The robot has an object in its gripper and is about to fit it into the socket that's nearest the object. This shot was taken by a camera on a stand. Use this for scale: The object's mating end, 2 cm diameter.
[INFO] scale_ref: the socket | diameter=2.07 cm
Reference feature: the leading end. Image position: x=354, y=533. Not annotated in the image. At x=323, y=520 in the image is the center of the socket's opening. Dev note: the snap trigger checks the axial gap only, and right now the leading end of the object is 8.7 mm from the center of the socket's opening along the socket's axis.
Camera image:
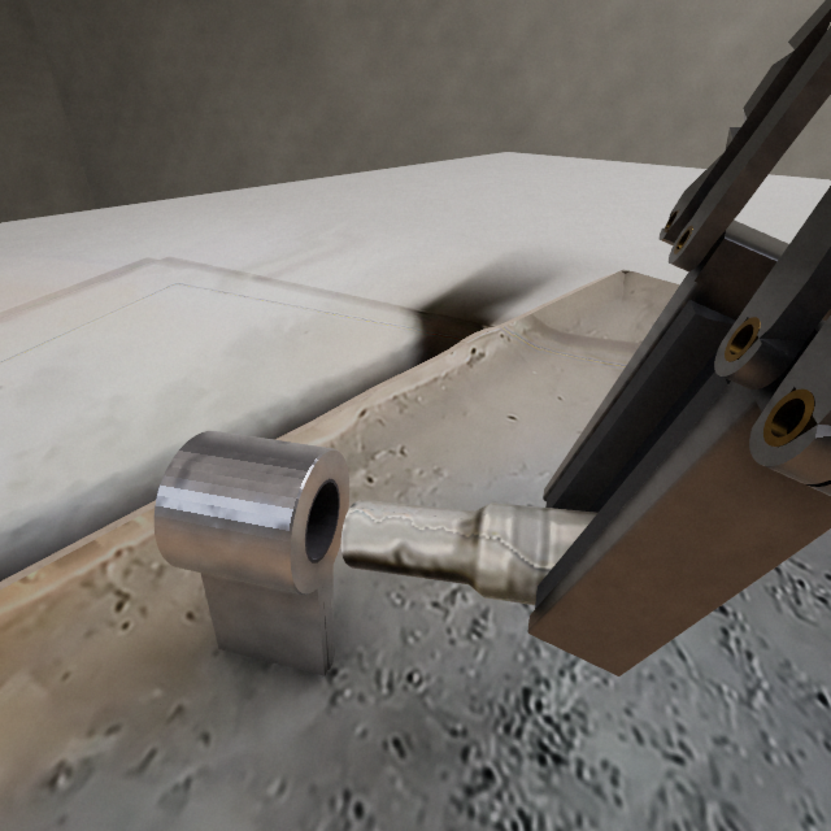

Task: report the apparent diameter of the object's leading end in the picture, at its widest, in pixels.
68 px
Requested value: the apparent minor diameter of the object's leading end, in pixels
25 px
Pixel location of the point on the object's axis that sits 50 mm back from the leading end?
x=546, y=556
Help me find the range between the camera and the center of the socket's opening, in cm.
14.6 cm
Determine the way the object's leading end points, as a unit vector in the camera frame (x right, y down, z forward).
[-0.96, -0.05, 0.29]
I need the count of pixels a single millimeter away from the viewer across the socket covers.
1.3
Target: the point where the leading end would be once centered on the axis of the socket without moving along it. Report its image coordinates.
x=354, y=526
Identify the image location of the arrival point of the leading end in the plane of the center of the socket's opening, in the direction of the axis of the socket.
x=324, y=527
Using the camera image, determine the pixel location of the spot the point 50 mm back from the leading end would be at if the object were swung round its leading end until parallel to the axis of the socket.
x=545, y=568
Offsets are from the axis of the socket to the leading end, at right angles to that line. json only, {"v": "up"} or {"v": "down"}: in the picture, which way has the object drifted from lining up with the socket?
{"v": "down"}
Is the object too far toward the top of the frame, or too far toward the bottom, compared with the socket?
Too far toward the bottom
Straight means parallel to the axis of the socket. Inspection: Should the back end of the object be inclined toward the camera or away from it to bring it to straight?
The back end should be inclined 5° away from the camera.
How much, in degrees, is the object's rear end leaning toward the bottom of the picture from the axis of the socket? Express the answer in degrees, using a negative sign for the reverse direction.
-3
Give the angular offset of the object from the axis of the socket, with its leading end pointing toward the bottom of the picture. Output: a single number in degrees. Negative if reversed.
3
